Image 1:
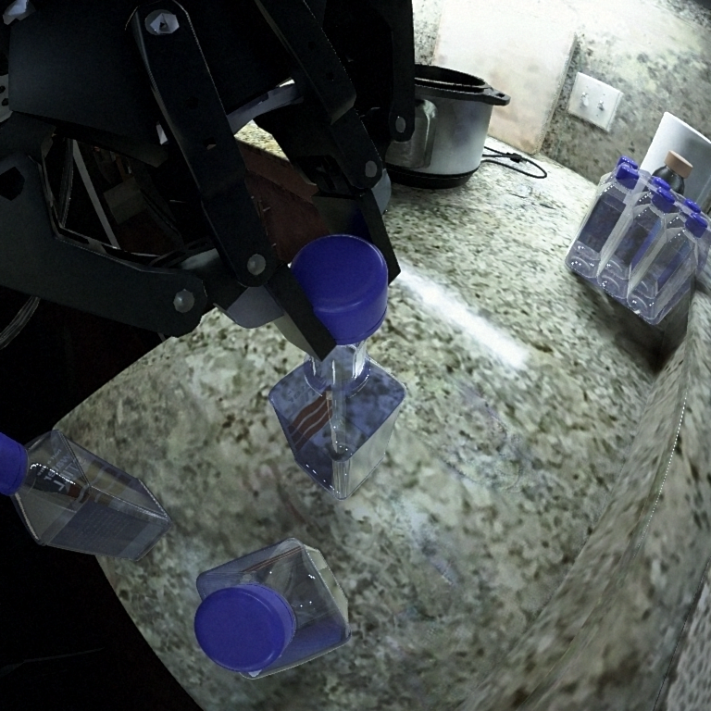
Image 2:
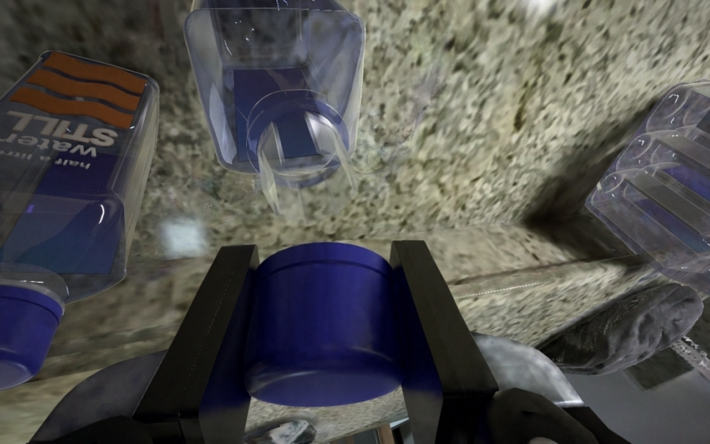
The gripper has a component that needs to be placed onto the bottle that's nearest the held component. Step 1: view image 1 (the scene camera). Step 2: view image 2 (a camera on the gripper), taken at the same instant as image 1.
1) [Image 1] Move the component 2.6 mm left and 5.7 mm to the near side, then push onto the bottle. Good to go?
No. That move goes the wrong way. Tilt the component's rear end 5.5° right and 11.4° to the far side, pivoting on its leading end. Move the component 2.6 mm left and 5.7 mm to the far side. Then guide it straight on.
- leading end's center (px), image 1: (342, 304)
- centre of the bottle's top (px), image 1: (336, 335)
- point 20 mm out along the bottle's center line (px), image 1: (335, 304)
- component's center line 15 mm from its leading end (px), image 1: (338, 280)
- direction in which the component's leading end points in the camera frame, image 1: [0.06, 0.38, 0.92]
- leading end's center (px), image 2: (325, 283)
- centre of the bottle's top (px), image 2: (313, 190)
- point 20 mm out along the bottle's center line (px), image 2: (329, 246)
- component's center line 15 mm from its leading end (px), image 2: (325, 350)
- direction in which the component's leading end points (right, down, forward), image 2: [-0.07, -0.76, 0.65]
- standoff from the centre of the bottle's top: 26.0 mm
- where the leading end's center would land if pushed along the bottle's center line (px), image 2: (305, 207)
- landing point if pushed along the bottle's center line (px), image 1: (342, 346)
